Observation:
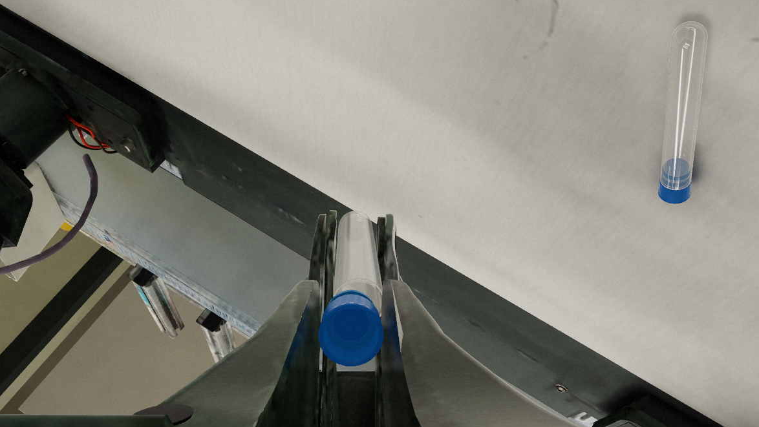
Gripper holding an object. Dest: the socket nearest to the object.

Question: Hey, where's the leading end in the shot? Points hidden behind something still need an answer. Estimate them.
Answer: [351, 312]

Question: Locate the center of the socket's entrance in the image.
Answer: [358, 303]

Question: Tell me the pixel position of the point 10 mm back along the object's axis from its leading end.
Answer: [351, 325]

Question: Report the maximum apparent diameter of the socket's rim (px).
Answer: 49

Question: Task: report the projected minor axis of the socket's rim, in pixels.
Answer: 46

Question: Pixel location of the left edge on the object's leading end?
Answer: [326, 312]

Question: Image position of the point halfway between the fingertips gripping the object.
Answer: [353, 273]

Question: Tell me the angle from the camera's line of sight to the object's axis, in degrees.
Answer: 16

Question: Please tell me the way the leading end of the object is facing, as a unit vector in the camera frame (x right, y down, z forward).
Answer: [-0.05, -0.13, 0.99]

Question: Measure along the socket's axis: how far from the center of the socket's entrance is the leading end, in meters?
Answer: 0.005 m

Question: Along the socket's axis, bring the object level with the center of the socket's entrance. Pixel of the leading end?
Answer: [350, 304]

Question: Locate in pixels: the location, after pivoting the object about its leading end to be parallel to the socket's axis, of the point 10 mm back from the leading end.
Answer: [351, 329]

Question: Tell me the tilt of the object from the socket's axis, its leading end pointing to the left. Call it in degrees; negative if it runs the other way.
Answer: 0

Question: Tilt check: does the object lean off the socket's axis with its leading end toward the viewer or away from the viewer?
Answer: Away

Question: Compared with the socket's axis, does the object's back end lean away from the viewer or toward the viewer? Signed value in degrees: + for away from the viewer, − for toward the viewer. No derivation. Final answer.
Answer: -6

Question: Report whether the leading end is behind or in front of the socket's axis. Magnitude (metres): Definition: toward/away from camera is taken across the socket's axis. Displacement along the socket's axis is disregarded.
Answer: 0.000 m

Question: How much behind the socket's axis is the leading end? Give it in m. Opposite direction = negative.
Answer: 0.000
